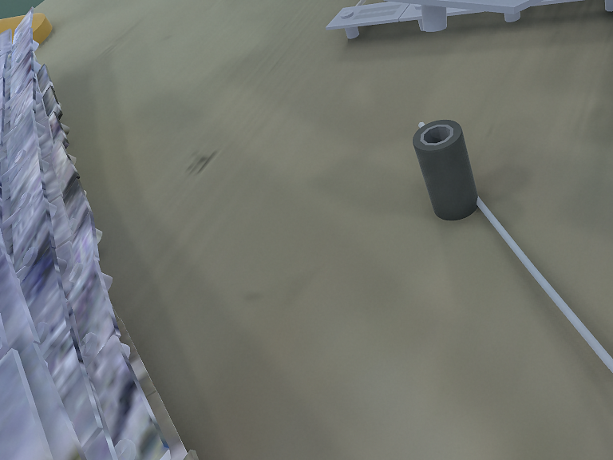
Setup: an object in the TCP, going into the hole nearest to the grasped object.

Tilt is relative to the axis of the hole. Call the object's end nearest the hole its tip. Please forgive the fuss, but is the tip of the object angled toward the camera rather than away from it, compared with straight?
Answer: Yes

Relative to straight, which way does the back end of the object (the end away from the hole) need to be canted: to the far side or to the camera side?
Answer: Camera side

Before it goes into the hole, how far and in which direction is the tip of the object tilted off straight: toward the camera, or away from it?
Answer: 10° toward the camera

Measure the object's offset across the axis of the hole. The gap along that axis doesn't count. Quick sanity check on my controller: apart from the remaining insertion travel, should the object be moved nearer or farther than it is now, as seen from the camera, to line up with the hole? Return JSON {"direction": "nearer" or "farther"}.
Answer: {"direction": "nearer"}

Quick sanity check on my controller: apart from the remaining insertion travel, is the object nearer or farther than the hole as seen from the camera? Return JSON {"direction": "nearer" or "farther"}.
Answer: {"direction": "farther"}

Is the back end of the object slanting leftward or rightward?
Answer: It slants rightward.

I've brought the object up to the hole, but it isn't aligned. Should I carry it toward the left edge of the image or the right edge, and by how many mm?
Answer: The left edge, 7 mm

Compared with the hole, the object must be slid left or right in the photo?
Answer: Left
